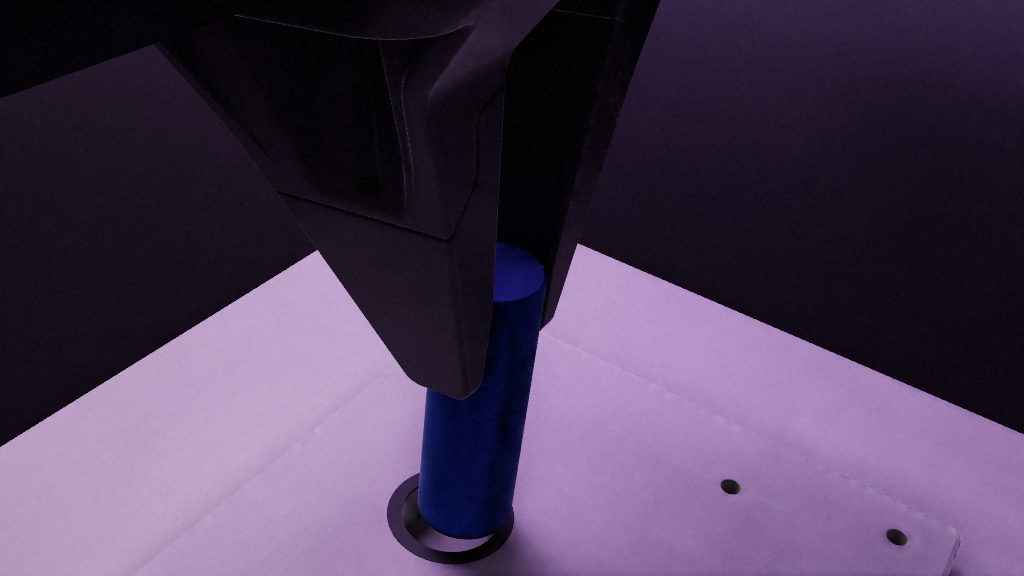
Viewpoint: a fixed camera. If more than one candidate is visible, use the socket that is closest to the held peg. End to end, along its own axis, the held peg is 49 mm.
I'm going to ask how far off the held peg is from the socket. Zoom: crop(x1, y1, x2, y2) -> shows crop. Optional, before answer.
crop(320, 306, 590, 576)
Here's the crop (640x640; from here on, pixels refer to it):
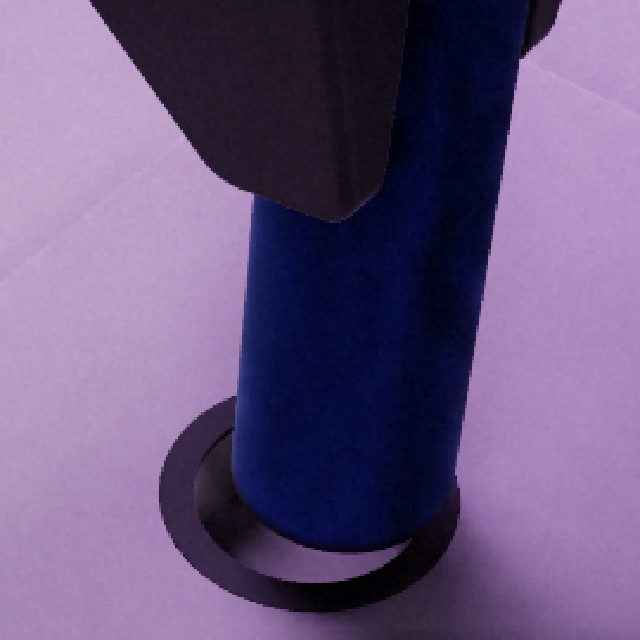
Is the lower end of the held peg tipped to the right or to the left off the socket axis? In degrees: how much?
0.6° left
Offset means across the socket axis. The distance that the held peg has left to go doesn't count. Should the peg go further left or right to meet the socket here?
left
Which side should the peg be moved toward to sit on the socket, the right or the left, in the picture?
left
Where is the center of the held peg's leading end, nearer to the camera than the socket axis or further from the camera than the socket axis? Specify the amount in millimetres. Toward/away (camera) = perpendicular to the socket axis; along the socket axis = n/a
1.7 mm nearer
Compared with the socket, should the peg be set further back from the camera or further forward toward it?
Further back
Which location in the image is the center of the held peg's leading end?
[342, 471]
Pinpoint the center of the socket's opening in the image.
[310, 491]
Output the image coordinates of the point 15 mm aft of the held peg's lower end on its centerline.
[360, 321]
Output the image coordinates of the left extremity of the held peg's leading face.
[231, 460]
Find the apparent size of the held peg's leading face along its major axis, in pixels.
222
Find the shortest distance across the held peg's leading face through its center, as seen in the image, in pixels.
166
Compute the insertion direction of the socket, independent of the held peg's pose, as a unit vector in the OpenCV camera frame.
[-0.10, 0.81, 0.58]
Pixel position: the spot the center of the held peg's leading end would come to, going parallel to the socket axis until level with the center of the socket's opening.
[338, 511]
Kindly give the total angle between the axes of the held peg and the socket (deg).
0.6
